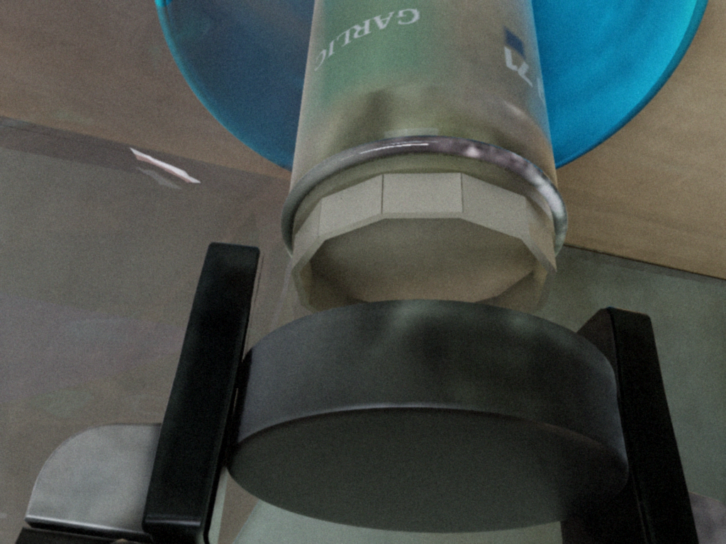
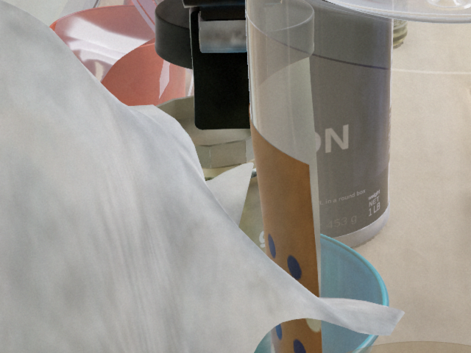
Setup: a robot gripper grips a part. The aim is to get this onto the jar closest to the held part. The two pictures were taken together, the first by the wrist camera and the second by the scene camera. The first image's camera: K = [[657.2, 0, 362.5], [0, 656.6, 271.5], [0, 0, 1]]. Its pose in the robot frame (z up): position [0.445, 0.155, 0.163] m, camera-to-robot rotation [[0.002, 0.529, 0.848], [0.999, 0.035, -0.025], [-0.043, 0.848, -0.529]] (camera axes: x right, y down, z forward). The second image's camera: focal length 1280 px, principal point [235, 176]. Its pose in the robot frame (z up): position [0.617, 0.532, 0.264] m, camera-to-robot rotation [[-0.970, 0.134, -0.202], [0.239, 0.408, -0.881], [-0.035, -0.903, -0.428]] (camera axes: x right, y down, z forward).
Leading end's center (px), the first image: [422, 395]
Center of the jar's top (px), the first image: [421, 289]
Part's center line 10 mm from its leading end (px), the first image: [422, 467]
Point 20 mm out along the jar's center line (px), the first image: [421, 402]
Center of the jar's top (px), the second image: [207, 119]
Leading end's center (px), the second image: [234, 47]
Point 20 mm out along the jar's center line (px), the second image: [204, 60]
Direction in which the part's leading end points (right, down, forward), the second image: [-0.01, 0.91, 0.41]
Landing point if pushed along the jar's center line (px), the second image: [236, 114]
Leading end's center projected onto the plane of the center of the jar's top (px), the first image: [421, 256]
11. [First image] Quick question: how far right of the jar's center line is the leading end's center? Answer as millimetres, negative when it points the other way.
0.0
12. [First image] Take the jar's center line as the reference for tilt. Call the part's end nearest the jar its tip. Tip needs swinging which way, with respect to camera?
Toward the camera.
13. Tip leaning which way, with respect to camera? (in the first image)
Away from the camera.
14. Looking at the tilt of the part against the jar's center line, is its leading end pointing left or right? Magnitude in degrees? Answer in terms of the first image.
0°
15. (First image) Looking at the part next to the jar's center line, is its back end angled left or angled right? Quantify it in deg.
0°
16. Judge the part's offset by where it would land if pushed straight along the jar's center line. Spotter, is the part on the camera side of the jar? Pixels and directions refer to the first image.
Yes
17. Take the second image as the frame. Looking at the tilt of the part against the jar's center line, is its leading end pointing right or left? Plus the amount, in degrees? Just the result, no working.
Left, 2°
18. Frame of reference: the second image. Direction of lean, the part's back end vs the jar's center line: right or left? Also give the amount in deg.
Right, 2°
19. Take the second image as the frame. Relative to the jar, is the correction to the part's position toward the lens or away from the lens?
Toward the lens
